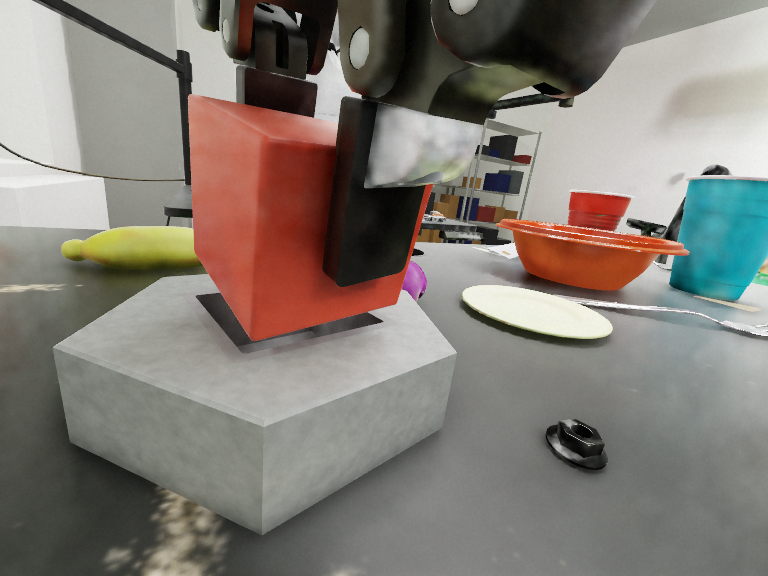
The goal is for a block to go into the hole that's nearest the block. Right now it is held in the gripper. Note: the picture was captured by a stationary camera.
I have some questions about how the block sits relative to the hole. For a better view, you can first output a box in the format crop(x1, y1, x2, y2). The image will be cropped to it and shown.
crop(0, 0, 430, 430)
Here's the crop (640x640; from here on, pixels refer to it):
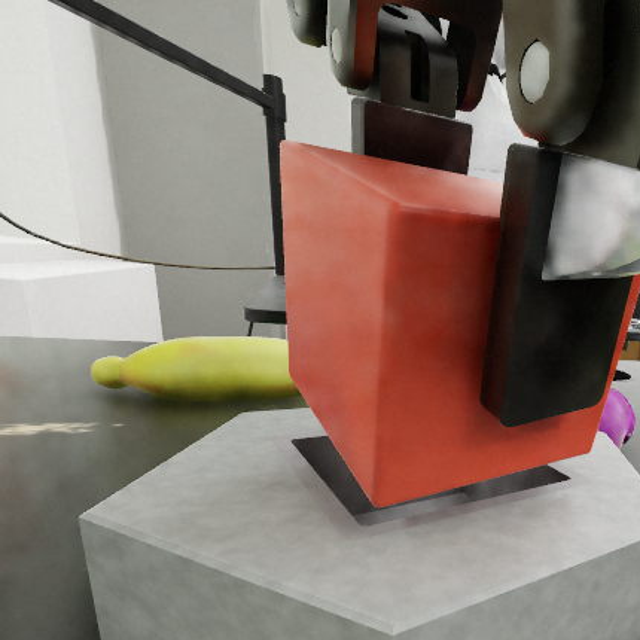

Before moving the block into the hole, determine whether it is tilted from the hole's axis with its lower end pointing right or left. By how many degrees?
left, 4°

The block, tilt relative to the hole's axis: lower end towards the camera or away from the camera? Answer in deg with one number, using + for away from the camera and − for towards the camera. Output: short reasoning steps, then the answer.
If it were straight, the block would be seen about 74° from end-on
It's seen about 60° from end-on
Its upper end leans 74 - 60 = 14° towards the camera, so its lower end points away from the camera
Answer: 14

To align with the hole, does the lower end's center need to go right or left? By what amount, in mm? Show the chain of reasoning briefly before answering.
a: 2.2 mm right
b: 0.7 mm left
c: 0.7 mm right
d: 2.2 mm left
Lower end at (441, 416), hole at (429, 459)
Gap along the axis ≈ 13.8 mm
Pushed straight in, it lands at (438, 476)
Its miss has a component of 9.9 px right
Scale that way ≈ 4.56 px/mm
Offset = 9.9 / 4.56 = 2.2 mm
Answer: d

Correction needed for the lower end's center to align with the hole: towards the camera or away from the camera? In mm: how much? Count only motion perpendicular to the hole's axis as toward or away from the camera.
away, 10.4 mm

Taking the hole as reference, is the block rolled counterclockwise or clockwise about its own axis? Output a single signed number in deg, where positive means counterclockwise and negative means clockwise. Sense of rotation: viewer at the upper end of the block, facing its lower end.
1

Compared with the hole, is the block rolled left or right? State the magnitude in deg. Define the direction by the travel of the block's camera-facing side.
right, 1°

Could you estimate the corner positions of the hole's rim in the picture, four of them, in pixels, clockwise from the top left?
(289, 439), (467, 420), (573, 479), (361, 527)

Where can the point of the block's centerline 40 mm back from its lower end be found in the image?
(466, 215)

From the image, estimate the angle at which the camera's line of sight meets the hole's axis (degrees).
69°

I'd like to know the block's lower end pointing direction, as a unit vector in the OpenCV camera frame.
[-0.23, 0.85, 0.47]

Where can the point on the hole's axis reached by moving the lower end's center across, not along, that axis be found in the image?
(431, 402)

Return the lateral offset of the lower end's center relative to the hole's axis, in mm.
10.6 mm

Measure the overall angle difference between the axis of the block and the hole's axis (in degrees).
14°
